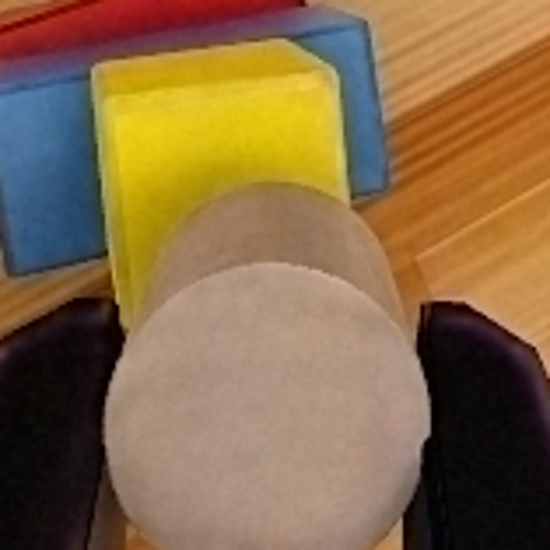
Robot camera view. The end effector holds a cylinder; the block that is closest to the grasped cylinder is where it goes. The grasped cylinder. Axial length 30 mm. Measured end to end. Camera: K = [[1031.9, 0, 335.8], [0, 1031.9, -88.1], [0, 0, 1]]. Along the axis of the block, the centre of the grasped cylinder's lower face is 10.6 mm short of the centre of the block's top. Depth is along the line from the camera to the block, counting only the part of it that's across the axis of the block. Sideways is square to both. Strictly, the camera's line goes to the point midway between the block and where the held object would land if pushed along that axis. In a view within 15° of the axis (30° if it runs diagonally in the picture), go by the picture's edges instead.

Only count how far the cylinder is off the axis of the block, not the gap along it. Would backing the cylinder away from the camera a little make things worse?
Yes

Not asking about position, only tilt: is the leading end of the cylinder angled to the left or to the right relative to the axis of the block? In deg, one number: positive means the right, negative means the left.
10

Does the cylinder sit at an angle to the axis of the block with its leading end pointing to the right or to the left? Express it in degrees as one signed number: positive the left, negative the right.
-10

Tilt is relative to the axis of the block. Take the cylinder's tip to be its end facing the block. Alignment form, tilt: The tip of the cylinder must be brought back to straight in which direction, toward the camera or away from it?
The tip must be brought back 8° toward the camera.

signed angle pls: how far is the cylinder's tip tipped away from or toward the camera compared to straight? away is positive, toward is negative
+8°

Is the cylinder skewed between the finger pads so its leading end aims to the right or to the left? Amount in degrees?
0 deg
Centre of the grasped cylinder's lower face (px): [271, 302]
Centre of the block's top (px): [234, 198]
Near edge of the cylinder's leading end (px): [212, 194]
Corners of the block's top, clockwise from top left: [98, 101], [340, 67], [360, 288], [121, 336]
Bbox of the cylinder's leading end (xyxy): [148, 179, 393, 425]
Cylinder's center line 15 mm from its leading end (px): [270, 356]
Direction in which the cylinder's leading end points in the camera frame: [-0.05, 0.02, 1.00]
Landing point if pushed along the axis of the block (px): [254, 270]
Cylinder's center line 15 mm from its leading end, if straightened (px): [302, 358]
